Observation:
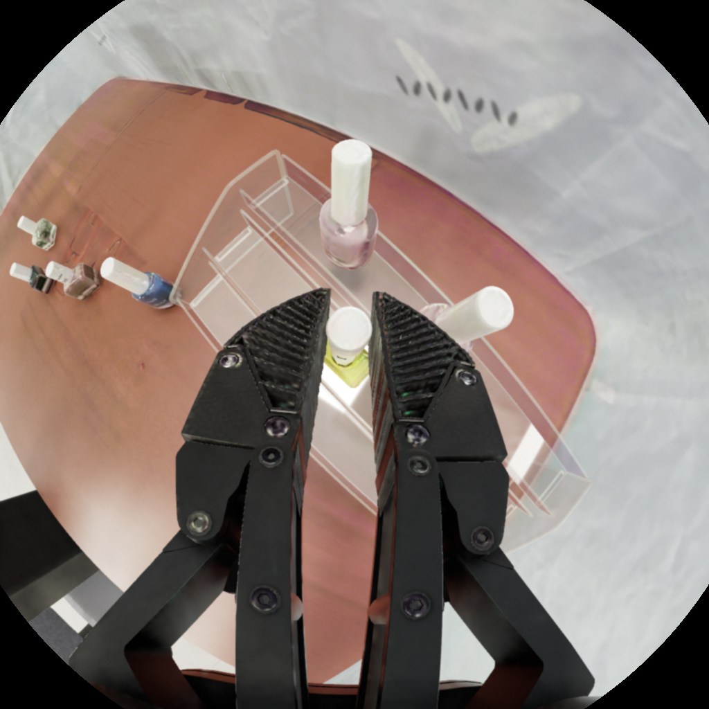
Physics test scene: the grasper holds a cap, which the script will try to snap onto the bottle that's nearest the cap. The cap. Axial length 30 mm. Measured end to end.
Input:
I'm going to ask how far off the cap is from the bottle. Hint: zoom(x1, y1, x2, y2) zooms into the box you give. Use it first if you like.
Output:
zoom(300, 290, 400, 390)
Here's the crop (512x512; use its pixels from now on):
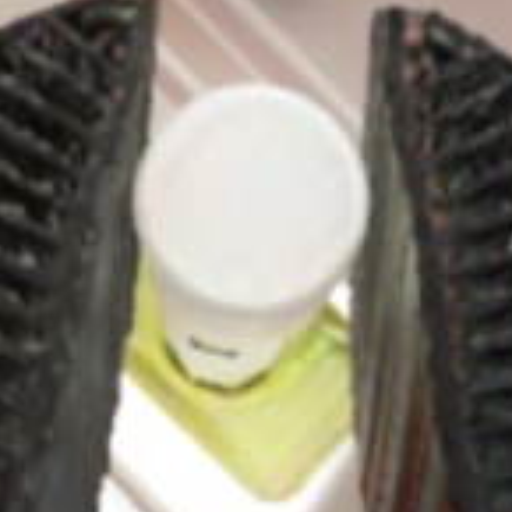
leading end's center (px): (242, 258)
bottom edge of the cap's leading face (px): (242, 352)
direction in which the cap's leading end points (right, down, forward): [-0.05, 0.09, 1.00]
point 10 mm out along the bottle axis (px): (226, 291)

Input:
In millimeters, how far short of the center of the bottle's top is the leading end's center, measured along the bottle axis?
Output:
Can't tell exactly from nearly end-on: roughly 0 to 8 mm. A look from the side would help.
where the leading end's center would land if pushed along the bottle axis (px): (242, 260)

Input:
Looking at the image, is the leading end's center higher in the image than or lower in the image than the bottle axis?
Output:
higher

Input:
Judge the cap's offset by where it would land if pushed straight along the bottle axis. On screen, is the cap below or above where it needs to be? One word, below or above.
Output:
above

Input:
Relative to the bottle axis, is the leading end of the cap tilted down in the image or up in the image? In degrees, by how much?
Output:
0°

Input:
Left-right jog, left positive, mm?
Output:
1 mm

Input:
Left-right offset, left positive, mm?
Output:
-1 mm
